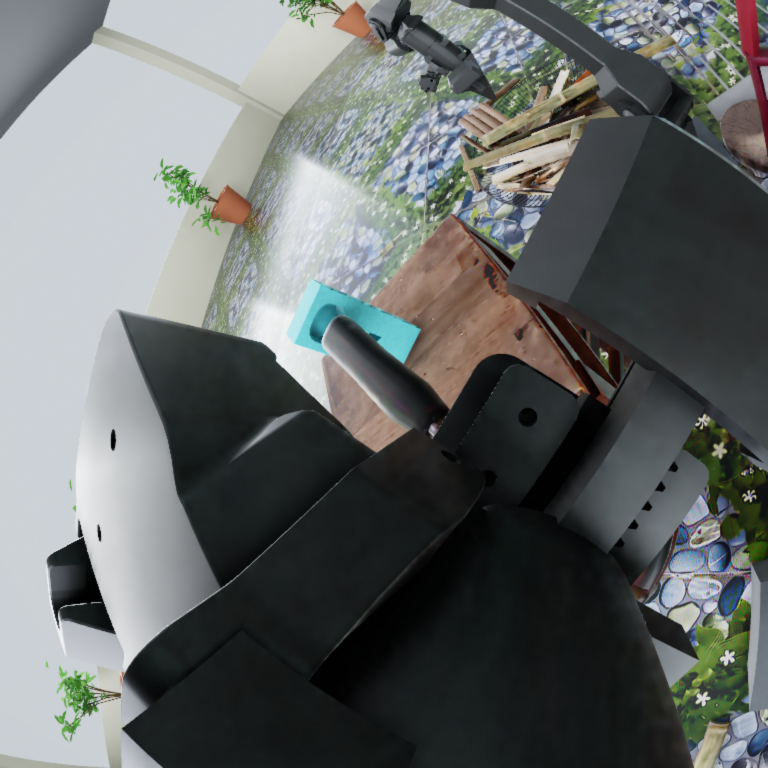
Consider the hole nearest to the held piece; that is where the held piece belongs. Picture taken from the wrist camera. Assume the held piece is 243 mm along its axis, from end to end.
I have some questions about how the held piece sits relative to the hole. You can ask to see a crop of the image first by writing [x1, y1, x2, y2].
[260, 280, 410, 430]
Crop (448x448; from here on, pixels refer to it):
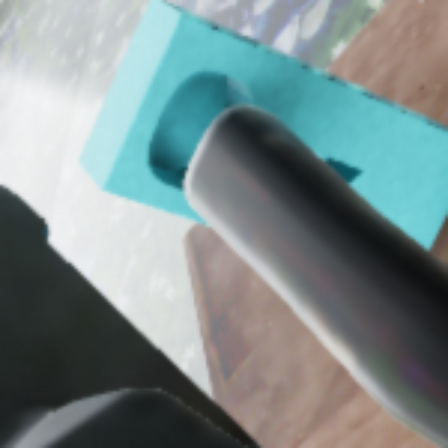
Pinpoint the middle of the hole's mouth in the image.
(201, 132)
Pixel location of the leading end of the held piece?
(232, 159)
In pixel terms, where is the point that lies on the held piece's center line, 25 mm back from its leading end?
(273, 198)
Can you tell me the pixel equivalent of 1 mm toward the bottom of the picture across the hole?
3.8
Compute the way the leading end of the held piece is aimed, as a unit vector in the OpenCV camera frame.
[-0.46, -0.45, 0.77]
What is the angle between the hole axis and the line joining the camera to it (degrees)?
28
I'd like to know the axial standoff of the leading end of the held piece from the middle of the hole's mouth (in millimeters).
14
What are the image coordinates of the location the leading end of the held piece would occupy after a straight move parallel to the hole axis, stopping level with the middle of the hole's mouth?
(211, 142)
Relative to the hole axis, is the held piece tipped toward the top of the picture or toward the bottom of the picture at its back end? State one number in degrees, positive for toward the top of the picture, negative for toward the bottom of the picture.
-1
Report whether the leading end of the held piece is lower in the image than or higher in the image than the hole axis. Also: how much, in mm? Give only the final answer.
3 mm lower
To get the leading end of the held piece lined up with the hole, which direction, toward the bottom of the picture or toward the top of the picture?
Up
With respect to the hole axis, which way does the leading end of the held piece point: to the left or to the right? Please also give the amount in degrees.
1 degree right
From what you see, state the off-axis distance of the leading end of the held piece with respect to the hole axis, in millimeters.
4
